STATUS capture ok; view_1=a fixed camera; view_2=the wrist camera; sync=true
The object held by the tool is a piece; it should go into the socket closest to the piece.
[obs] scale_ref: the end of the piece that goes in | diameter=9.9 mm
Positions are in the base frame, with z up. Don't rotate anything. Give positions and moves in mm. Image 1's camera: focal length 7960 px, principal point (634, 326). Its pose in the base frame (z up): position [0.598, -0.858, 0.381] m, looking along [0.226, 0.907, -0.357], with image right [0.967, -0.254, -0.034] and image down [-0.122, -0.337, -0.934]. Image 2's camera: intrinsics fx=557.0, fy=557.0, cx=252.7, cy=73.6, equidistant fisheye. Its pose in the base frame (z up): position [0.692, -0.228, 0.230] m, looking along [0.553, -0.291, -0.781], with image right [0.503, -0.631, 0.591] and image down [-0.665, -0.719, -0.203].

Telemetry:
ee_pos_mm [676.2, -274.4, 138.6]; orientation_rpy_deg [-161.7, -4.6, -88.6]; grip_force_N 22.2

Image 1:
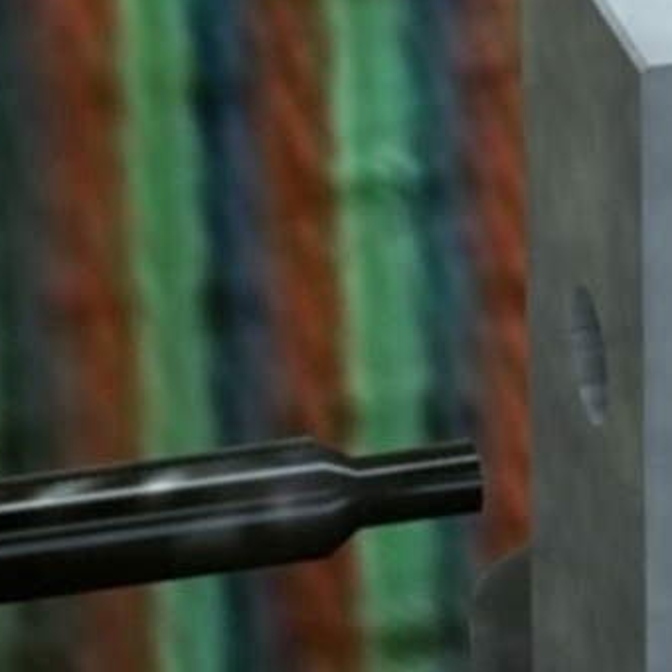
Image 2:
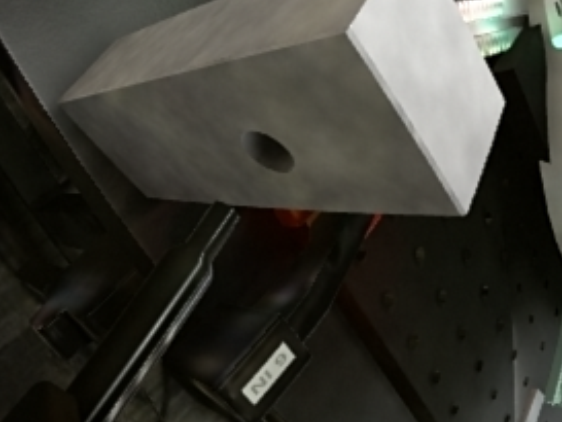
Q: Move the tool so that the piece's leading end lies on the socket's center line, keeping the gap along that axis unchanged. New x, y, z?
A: [676.2, -270.7, 146.3]
